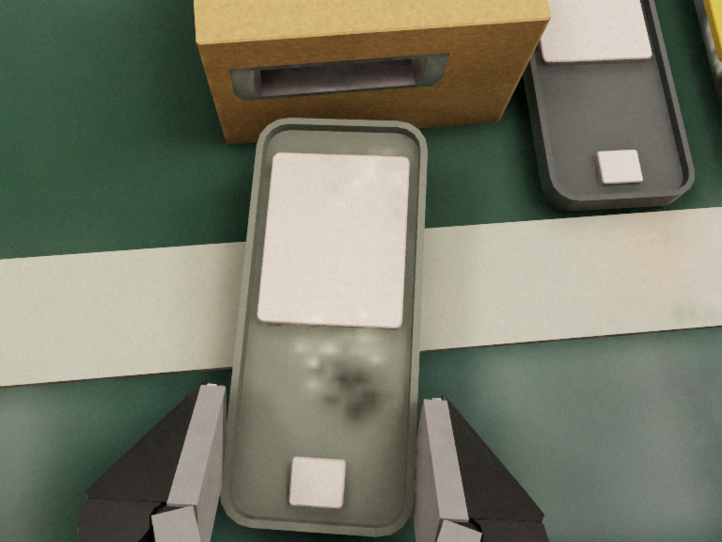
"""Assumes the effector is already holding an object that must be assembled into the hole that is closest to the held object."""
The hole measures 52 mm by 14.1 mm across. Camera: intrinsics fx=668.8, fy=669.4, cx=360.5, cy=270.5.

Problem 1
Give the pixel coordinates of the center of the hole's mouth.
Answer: (340, 77)
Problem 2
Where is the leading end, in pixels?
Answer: (344, 127)
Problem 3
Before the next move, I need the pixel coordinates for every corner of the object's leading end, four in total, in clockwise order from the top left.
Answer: (273, 117), (413, 121), (413, 138), (280, 134)
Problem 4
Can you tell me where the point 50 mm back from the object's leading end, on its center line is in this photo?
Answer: (333, 289)
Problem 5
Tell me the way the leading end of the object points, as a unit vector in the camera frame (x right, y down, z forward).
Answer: [0.06, -0.97, 0.24]
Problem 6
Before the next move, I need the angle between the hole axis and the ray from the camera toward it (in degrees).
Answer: 57.7°
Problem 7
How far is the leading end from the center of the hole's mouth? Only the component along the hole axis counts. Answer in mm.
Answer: 14.7 mm
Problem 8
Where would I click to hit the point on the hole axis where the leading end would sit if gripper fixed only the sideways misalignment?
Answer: (345, 121)
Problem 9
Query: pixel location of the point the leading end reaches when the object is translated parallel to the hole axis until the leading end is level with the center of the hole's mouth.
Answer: (339, 85)
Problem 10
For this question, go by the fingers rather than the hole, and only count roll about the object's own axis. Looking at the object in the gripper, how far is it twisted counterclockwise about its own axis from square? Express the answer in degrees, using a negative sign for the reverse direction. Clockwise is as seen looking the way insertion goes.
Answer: 7.8
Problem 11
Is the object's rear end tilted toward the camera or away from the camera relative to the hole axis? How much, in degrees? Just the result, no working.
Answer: Away, 1.8°
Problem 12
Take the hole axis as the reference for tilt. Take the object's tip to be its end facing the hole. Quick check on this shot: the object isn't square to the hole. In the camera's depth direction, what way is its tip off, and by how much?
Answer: Toward the camera, 1.8°
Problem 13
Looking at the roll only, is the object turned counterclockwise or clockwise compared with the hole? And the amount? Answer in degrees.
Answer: Counterclockwise, 6.5°
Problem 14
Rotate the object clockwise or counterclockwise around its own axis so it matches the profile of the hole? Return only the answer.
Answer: Clockwise
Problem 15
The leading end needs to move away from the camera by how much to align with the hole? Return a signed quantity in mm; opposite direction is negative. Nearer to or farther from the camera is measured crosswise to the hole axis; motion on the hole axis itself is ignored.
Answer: -4.0
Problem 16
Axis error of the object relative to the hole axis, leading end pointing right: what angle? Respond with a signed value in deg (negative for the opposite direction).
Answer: 10.5
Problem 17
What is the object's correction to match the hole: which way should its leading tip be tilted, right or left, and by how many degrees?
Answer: Left, 10.5 degrees
